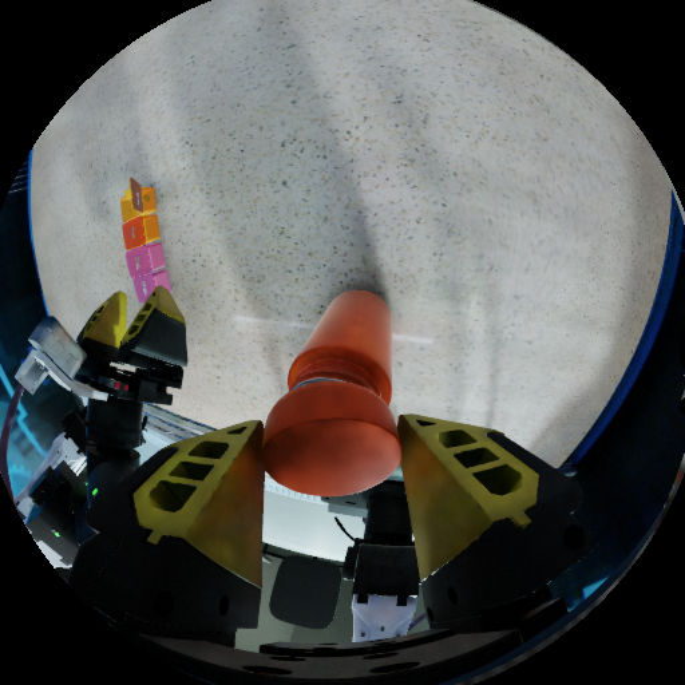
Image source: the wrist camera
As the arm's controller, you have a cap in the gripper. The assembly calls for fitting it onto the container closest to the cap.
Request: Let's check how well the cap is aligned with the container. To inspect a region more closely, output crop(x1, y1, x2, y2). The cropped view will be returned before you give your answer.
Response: crop(160, 320, 370, 530)
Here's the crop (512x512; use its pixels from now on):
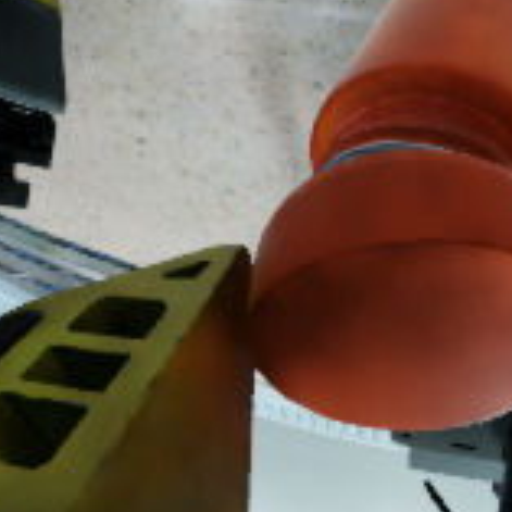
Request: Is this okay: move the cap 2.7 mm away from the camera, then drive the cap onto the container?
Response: No. Swing the cap's tail end 14 degrees left and 3 degrees away from the camera, pivoting on its leading end. Then make that move, and guide it straight on.
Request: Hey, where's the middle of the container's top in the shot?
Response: [414, 238]
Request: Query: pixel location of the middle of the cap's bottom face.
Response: [413, 267]
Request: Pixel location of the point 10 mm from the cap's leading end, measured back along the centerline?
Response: [416, 314]
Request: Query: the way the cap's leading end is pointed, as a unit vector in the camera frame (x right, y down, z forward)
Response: [-0.08, -0.48, 0.88]
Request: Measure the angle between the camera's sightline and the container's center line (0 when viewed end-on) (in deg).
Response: 47
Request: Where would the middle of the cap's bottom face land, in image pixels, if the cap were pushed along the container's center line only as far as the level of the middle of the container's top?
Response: [424, 230]
